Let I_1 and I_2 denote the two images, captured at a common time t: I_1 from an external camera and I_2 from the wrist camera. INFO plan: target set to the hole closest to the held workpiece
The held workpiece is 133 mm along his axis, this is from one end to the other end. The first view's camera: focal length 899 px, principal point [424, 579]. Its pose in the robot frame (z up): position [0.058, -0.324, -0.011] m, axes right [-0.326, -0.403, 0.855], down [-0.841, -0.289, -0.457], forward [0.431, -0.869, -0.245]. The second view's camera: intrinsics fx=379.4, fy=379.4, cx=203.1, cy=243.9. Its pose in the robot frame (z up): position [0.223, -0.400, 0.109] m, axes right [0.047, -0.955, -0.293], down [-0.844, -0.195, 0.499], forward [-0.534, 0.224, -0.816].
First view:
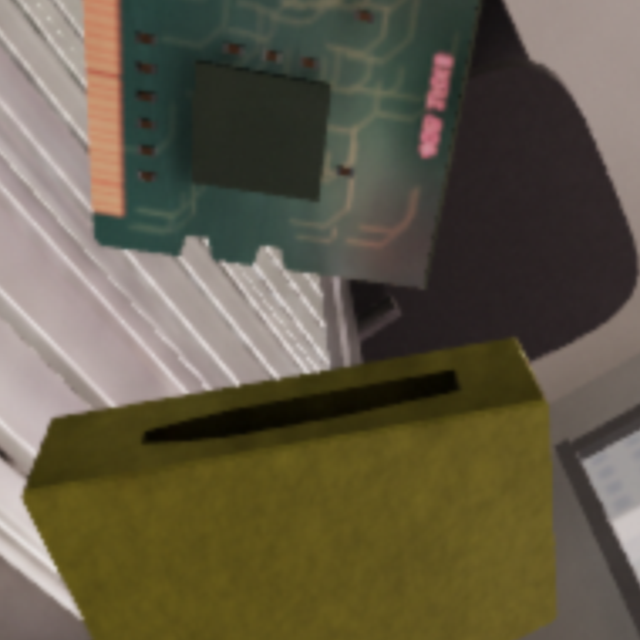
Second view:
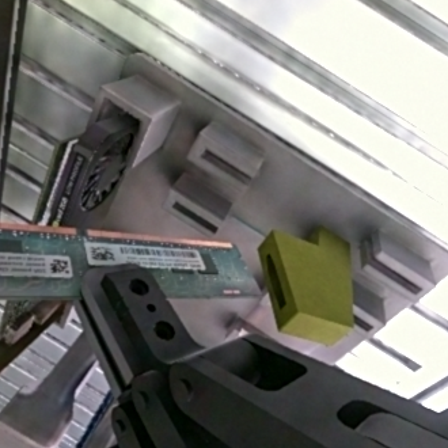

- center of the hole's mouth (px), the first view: [301, 409]
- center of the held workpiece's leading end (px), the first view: [266, 265]
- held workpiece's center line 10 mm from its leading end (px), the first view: [275, 153]
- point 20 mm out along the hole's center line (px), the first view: [254, 214]
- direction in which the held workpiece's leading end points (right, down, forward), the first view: [-0.18, 0.76, 0.62]
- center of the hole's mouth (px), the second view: [274, 279]
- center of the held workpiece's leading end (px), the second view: [248, 269]
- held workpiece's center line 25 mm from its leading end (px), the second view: [201, 267]
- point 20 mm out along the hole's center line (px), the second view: [237, 267]
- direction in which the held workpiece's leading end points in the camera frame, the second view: [0.83, 0.07, 0.55]
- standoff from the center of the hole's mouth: 15.1 mm
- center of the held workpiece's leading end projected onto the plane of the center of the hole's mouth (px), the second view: [275, 278]
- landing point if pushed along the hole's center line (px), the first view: [300, 406]
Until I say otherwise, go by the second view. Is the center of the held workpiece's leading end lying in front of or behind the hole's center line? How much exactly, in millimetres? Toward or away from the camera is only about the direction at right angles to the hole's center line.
0.4 mm in front
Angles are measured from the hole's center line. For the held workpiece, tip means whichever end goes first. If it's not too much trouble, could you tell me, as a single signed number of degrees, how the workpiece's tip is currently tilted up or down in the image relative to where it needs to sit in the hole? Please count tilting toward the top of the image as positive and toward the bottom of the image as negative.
+12°
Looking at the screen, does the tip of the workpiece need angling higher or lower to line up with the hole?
Lower
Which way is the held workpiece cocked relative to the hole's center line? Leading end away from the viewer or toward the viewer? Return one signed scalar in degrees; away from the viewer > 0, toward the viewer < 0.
13
